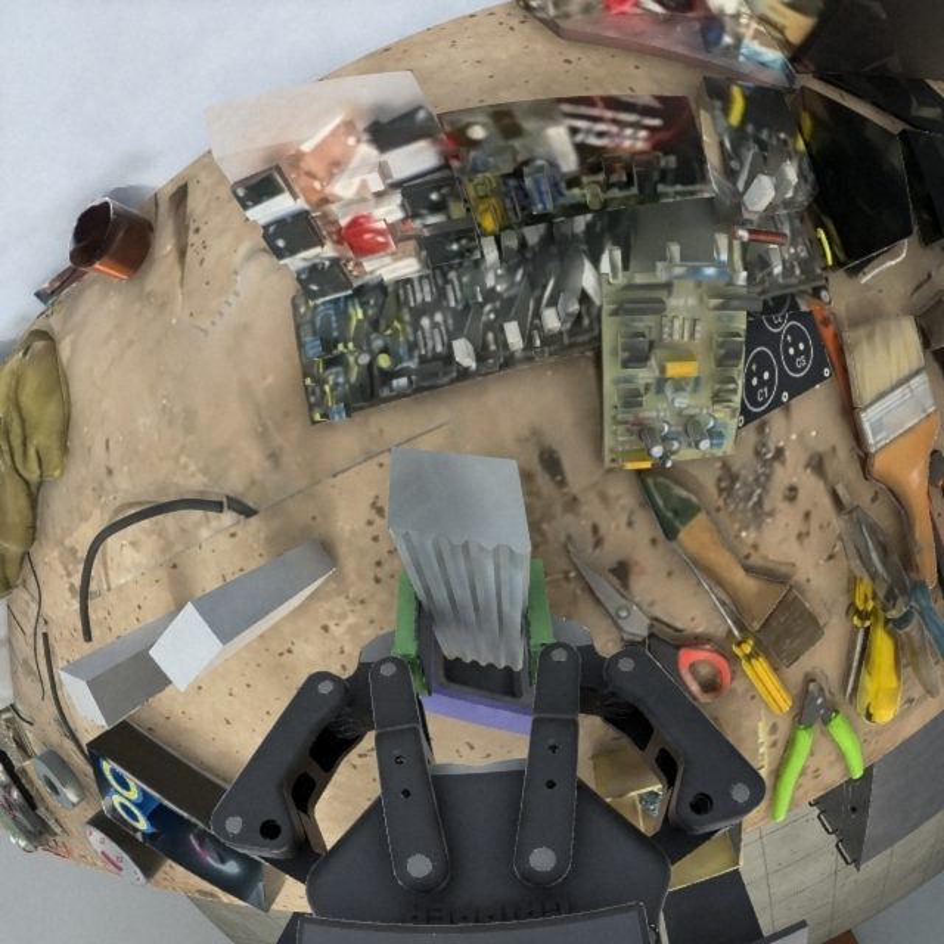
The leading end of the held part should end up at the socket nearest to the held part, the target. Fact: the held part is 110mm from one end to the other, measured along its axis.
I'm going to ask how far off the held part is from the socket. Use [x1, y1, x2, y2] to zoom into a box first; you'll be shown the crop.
[280, 410, 690, 820]
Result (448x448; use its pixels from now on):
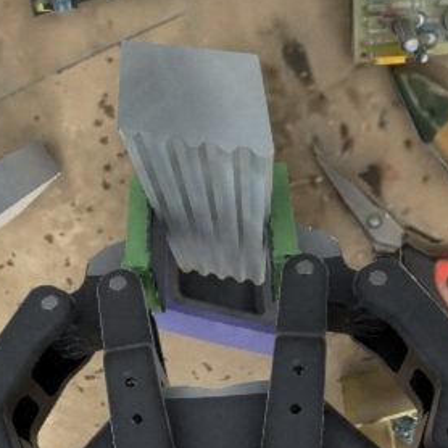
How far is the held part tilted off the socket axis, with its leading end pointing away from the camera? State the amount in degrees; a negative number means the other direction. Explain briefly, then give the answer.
Leading end at [218, 246]
50 mm back along its center line: [209, 198]
If it were straight, that would be at [235, 170]
The difference has a component of 29.9 px closer to the camera
At about 2.28 px/mm, that's 29.9 / 2.28 = 13.1 mm
Its back end leans asin(13.1 / 50) = 15° that way, so its leading end points farther from the camera
So: 15
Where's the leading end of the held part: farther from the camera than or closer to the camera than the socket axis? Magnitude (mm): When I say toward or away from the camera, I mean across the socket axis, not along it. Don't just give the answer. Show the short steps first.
Leading end at [218, 246], socket at [219, 275]
Gap along the axis ≈ 7.3 mm
Pushed straight in, it lands at [216, 255]
Its miss has a component of 18.6 px farther from the camera
Scale that way ≈ 2.0 px/mm
Offset = 18.6 / 2.0 = 9.3 mm
So: farther, 9.3 mm
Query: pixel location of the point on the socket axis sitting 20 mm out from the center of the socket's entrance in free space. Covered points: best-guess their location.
[225, 250]
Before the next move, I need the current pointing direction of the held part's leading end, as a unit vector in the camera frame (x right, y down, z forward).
[0.08, 0.62, 0.78]
